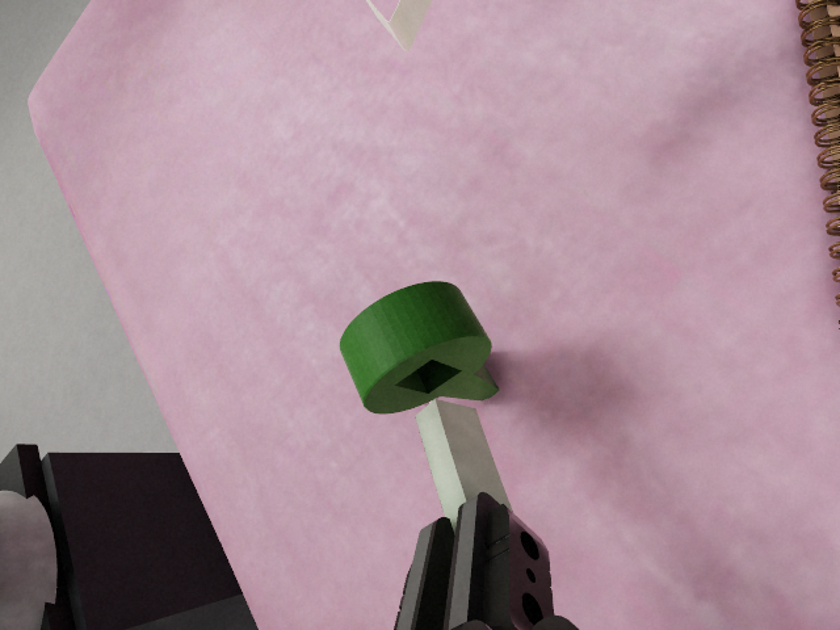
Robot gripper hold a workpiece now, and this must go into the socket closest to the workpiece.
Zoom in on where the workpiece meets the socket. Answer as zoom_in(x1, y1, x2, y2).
zoom_in(370, 320, 560, 510)
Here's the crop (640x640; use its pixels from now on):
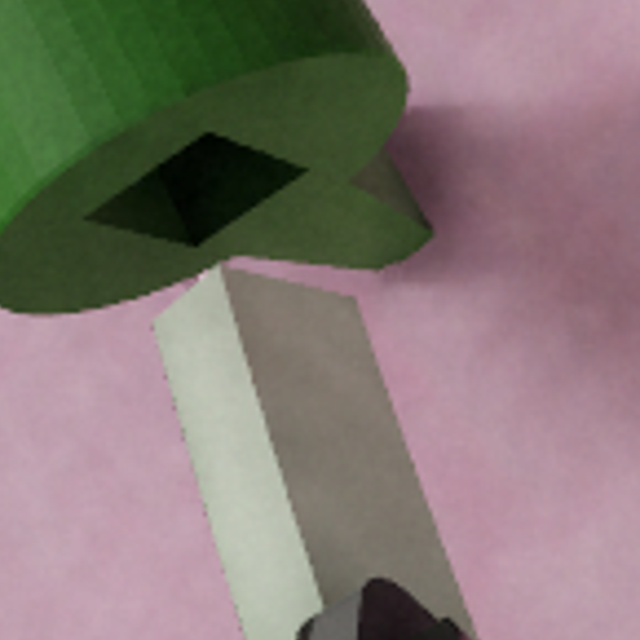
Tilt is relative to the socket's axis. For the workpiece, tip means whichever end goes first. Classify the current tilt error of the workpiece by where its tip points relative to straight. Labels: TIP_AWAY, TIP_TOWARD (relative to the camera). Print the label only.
TIP_AWAY
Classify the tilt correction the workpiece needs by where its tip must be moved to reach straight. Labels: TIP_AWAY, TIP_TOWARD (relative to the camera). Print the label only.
TIP_TOWARD
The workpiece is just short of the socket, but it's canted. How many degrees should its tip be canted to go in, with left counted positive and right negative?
+6.3°
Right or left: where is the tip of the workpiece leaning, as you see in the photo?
right
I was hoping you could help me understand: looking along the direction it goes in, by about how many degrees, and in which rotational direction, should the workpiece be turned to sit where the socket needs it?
14.5° clockwise
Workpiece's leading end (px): (255, 309)
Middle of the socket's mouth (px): (201, 193)
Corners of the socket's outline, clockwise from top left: (81, 219), (207, 131), (309, 170), (195, 247)
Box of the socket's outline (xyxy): [81, 131, 309, 247]
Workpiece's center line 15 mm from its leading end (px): (306, 450)
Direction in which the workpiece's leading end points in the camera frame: [-0.28, -0.72, 0.63]
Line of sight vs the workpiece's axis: 61.9 degrees
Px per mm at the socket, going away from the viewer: 3.5
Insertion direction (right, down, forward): [-0.42, -0.78, 0.45]
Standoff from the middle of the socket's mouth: 12.7 mm
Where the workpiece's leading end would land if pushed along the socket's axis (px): (198, 197)
